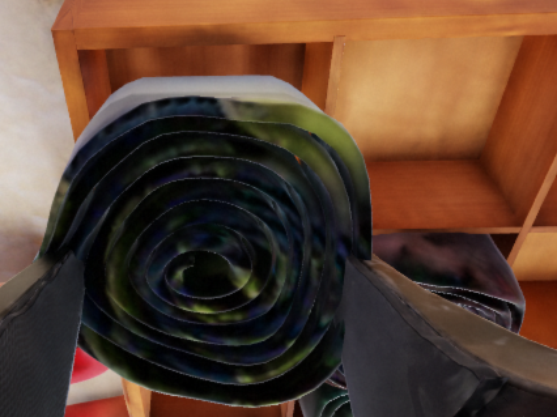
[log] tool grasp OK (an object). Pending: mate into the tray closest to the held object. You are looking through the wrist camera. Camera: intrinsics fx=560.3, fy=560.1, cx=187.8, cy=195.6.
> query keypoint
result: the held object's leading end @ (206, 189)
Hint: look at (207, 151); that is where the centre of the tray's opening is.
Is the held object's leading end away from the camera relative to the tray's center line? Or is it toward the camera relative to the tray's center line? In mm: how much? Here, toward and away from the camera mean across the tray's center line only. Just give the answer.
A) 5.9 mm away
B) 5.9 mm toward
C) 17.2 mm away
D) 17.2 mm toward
A
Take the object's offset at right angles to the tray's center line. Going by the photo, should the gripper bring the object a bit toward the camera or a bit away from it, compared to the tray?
A bit toward the camera, 5.9 mm.
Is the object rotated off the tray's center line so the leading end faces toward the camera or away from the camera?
Away
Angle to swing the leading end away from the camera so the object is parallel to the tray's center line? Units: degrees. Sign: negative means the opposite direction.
-20
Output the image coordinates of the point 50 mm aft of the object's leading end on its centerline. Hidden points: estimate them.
(204, 252)
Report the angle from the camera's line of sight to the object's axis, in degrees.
19 degrees
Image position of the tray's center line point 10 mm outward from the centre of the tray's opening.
(207, 168)
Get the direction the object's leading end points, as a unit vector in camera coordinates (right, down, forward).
[0.04, -0.34, 0.94]
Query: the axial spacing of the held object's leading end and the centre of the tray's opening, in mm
14.2 mm
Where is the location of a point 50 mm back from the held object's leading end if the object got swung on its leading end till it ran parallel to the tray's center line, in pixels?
(207, 303)
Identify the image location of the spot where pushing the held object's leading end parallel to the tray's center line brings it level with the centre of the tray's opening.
(206, 164)
